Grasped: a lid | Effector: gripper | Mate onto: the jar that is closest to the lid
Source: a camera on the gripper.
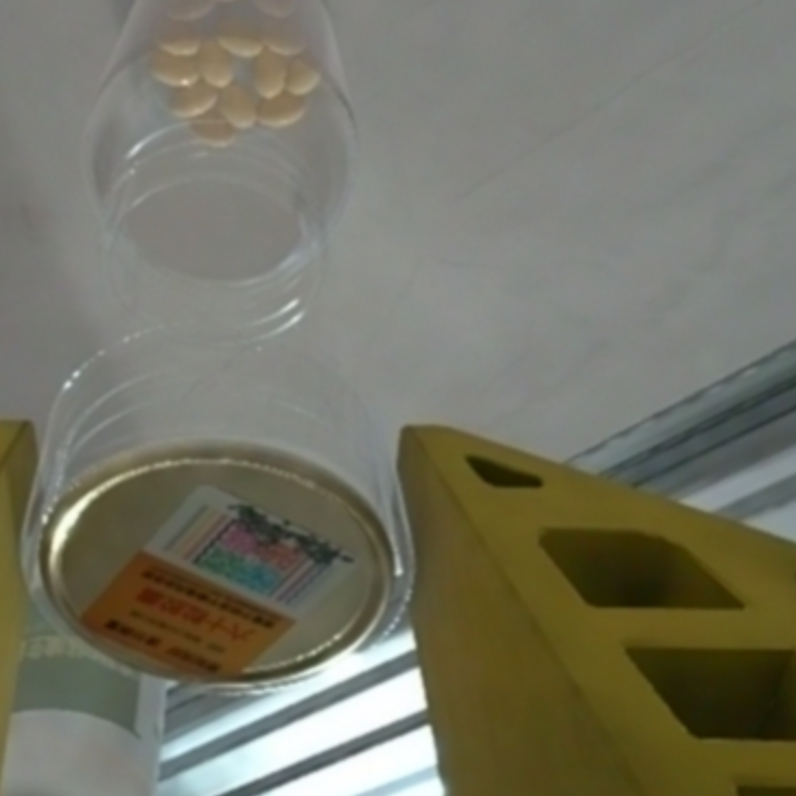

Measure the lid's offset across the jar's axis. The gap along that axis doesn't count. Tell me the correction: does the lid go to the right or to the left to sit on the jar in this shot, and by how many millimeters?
To the left, 2.5 millimeters
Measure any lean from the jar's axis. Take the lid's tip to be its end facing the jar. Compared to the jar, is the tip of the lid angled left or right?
Left.
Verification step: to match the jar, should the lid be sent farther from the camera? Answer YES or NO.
NO
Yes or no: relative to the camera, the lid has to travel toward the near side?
Yes
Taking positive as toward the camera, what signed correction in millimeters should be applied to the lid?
+3.7 mm
